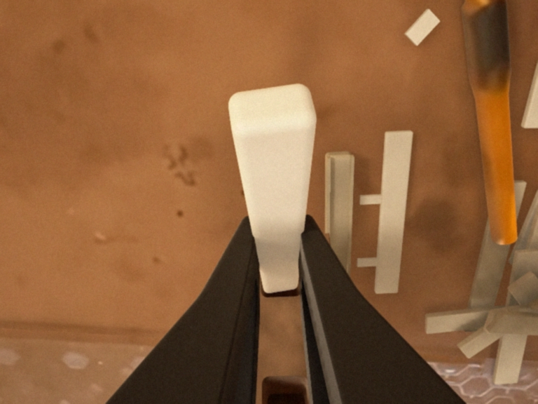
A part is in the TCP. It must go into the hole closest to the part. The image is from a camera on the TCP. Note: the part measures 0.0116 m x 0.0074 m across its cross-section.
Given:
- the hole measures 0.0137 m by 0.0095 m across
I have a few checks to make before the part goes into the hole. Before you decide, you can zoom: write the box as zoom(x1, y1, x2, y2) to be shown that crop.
zoom(220, 200, 350, 330)
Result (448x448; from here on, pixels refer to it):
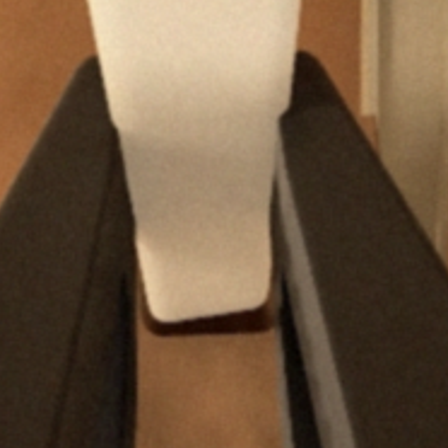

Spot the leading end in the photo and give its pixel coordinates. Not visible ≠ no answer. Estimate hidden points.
[205, 282]

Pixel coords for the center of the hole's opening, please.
[210, 287]

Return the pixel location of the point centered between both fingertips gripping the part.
[199, 109]

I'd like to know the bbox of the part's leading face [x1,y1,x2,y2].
[144, 239, 266, 325]

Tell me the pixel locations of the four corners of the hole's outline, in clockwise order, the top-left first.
[139, 245], [276, 240], [283, 332], [140, 337]

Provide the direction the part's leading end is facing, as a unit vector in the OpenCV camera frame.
[0.04, 0.43, 0.90]

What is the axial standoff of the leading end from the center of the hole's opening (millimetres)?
1 mm

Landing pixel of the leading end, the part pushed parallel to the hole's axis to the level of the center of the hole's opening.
[205, 285]

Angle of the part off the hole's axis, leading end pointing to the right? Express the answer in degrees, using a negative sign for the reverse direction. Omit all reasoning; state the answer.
-0.2

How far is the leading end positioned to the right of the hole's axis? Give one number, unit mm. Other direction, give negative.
0

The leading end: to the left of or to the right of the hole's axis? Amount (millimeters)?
0 mm

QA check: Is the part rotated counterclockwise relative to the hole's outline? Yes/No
Yes

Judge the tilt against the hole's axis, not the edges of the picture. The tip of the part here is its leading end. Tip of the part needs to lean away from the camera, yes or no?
No

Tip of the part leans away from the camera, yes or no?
Yes

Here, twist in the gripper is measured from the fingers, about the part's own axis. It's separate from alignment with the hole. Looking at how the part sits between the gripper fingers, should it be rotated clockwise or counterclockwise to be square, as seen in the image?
Clockwise

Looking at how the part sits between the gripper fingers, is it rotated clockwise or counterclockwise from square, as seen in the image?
Counterclockwise

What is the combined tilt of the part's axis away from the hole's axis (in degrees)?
7.6 deg
